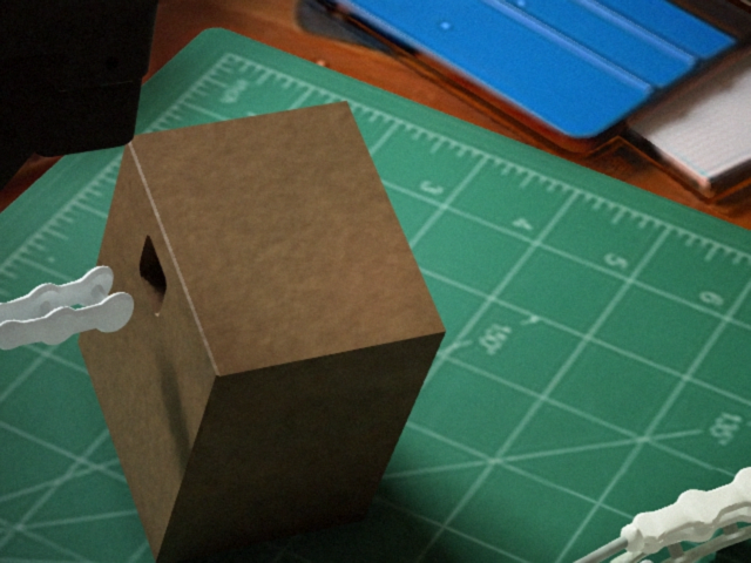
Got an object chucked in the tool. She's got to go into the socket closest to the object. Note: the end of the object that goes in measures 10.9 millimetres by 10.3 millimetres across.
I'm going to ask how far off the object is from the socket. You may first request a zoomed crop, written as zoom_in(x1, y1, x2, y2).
zoom_in(0, 190, 220, 410)
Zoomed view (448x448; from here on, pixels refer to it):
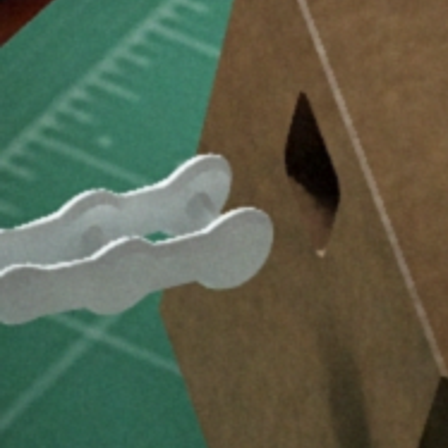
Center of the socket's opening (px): (311, 175)
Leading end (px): (249, 215)
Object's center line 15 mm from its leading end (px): (116, 245)
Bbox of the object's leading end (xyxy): [213, 149, 285, 280]
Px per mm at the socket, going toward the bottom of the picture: 10.3
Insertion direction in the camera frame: [0.91, -0.17, 0.37]
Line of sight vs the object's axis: 60°
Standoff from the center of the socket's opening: 5.1 mm
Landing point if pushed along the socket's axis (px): (299, 205)
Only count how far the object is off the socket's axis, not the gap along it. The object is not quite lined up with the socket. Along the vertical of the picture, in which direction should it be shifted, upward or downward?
Upward
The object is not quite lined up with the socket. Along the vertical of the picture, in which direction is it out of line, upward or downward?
Downward
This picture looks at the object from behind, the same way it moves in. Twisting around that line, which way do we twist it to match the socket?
Clockwise.
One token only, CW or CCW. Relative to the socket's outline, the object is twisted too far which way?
CCW
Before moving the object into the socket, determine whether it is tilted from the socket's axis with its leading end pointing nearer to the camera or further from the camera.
Further
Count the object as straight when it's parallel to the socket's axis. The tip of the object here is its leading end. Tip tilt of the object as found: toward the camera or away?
As found, the tip is tilted 14° away from the camera.
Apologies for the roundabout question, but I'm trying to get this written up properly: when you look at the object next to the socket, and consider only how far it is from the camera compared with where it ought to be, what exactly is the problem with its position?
It's too far from the camera
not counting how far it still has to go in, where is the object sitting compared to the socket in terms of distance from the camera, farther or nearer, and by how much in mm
farther, 5.8 mm
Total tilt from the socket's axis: 14°
